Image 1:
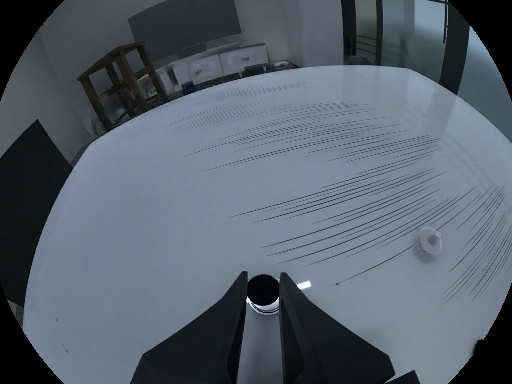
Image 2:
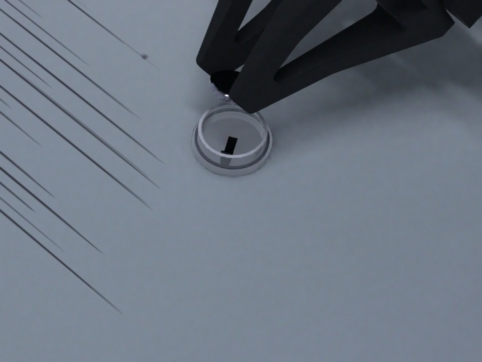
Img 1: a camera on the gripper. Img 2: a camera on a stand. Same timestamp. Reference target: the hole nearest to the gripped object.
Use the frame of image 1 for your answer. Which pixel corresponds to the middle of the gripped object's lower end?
(263,289)
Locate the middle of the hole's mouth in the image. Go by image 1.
(267,294)
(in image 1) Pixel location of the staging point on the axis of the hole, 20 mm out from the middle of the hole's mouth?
(263,289)
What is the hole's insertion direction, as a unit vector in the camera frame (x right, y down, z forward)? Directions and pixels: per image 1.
[0.17, 0.63, 0.76]
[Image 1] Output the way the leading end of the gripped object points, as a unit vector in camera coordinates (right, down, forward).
[0.01, 0.27, 0.96]
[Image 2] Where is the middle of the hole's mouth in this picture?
(232,129)
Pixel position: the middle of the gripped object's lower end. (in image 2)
(235,92)
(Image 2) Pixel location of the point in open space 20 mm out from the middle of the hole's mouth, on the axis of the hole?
(235,95)
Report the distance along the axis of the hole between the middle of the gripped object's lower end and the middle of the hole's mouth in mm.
22 mm
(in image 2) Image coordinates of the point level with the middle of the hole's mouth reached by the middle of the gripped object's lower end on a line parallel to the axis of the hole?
(232,129)
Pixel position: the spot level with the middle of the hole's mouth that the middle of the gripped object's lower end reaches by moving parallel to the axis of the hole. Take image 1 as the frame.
(267,294)
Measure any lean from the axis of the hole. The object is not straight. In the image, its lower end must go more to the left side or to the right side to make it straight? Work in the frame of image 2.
right
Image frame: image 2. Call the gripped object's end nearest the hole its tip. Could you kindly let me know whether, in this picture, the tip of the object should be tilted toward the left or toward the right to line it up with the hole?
The tip should be tilted toward the right.
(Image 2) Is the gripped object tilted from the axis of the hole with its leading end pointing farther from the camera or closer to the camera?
closer
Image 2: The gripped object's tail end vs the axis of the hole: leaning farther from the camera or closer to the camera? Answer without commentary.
farther
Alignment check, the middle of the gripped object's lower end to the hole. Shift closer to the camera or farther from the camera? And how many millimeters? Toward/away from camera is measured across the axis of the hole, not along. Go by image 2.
0 mm
